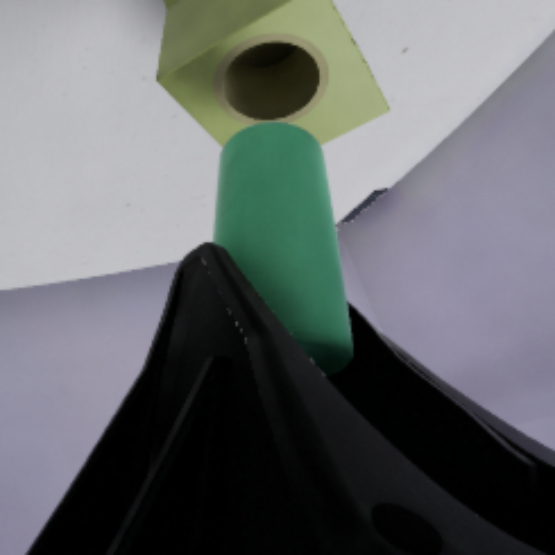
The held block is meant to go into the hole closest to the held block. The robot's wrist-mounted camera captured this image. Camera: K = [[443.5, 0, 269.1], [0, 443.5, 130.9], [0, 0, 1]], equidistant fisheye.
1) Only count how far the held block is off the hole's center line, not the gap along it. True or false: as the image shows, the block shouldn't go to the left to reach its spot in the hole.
True

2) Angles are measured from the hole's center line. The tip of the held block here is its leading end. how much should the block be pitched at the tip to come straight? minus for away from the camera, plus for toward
+4°

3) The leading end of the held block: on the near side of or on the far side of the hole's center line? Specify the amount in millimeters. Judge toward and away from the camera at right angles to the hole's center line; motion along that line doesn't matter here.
far side, 3.4 mm

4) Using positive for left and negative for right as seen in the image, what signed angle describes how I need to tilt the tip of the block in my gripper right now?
5°

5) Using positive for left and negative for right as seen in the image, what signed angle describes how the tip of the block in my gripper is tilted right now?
-5°

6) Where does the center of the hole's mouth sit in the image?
(271, 83)

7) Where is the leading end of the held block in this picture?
(271, 159)

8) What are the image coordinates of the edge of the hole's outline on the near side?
(264, 42)

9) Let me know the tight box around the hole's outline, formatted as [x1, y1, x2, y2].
[223, 42, 319, 120]

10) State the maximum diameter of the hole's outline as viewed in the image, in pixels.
98 px

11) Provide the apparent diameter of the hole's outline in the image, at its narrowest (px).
77 px

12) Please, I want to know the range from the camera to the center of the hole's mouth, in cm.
15.0 cm

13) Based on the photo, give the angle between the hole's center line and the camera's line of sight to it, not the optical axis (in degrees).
37°

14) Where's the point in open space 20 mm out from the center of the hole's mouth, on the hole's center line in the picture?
(279, 122)

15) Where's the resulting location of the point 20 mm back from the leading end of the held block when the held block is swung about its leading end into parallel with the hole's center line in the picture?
(280, 214)

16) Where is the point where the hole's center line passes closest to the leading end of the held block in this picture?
(285, 148)

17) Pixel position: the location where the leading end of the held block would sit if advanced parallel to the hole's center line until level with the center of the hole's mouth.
(260, 93)
